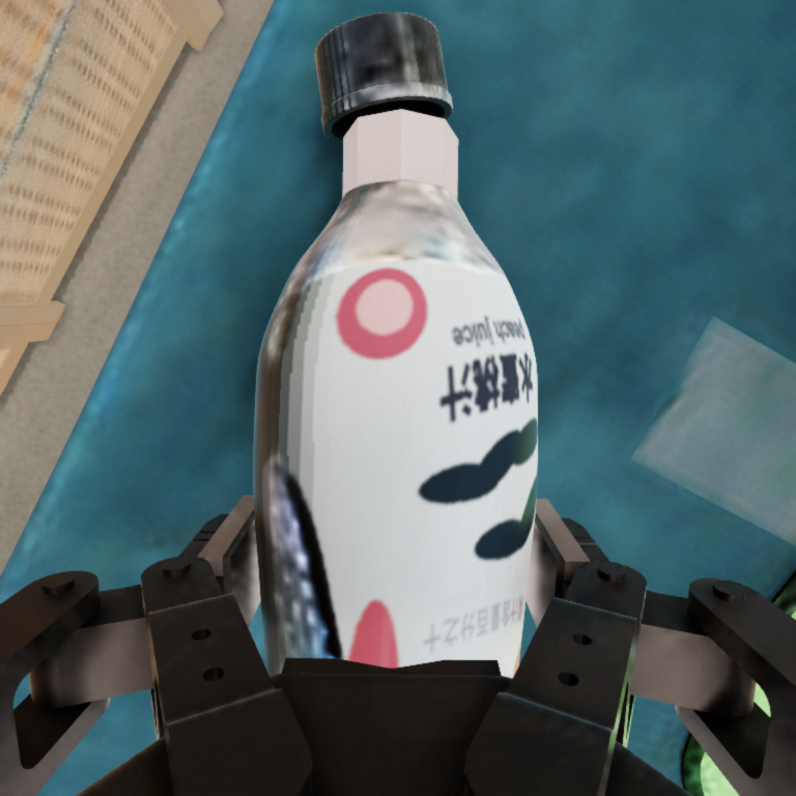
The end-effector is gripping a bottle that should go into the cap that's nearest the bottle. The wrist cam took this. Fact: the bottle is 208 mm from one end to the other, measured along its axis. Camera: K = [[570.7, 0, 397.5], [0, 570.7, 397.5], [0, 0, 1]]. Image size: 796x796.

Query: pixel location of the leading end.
(400, 137)
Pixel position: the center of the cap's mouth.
(388, 122)
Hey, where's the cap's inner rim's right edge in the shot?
(445, 112)
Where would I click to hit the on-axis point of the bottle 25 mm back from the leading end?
(399, 239)
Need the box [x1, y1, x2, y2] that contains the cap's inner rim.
[331, 99, 444, 142]
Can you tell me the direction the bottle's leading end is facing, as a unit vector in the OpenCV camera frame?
[0.01, -1.00, 0.00]
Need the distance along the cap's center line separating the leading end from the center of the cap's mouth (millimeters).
6 mm
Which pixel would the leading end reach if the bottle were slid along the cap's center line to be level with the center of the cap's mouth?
(397, 111)
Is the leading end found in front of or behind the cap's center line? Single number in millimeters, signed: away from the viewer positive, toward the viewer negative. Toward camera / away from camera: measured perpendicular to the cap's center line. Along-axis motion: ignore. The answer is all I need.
-7
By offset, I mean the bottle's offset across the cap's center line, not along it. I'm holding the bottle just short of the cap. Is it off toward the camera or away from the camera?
It's off toward the camera.
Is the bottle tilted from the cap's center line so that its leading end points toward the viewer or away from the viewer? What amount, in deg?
Away, 9 deg
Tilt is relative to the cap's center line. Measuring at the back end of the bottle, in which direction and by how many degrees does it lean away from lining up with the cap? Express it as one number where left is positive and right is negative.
+9°
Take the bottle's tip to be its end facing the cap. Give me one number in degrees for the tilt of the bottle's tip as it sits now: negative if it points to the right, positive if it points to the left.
-9°
